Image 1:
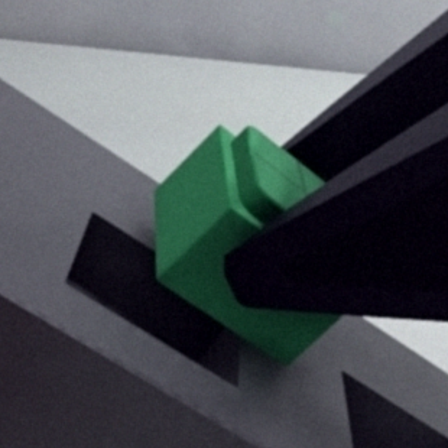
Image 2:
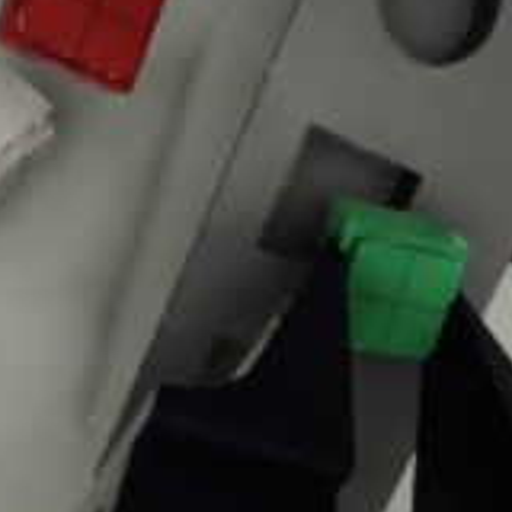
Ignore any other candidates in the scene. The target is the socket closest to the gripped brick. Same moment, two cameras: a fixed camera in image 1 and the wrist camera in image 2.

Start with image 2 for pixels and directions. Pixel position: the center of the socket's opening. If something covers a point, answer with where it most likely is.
[341, 210]
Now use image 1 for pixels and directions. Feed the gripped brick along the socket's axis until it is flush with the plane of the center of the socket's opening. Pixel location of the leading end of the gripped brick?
[207, 291]
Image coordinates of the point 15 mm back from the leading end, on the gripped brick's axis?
[272, 225]
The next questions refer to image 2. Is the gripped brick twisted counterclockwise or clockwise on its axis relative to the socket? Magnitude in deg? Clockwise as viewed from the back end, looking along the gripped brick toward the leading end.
11 deg counterclockwise
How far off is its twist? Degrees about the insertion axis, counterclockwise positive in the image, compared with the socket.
+11
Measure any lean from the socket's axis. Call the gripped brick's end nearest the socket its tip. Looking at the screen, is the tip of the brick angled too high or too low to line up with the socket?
Too high
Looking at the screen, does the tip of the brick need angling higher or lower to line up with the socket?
Lower
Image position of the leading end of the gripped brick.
[375, 264]
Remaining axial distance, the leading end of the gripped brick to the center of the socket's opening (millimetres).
3.9 mm
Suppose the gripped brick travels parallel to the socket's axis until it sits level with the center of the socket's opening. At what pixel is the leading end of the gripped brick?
[371, 260]
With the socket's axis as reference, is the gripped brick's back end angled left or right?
left
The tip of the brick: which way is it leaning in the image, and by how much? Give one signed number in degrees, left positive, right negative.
-8°
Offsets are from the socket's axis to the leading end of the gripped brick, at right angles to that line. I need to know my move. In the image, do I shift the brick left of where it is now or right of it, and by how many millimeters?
Left of it, 7.7 mm
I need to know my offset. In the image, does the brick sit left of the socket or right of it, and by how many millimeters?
Right of it, 7.7 mm
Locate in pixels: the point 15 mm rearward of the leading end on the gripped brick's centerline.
[388, 287]
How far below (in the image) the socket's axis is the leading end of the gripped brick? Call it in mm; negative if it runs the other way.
+14.6
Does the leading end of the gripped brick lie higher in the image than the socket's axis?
no
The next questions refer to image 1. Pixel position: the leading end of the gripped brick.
[219, 276]
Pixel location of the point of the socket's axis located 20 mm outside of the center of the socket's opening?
[225, 209]
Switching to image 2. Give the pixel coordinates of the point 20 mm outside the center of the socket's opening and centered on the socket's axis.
[366, 230]
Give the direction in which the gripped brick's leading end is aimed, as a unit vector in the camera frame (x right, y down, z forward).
[-0.25, -0.40, 0.88]
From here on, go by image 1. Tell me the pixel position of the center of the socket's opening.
[161, 295]
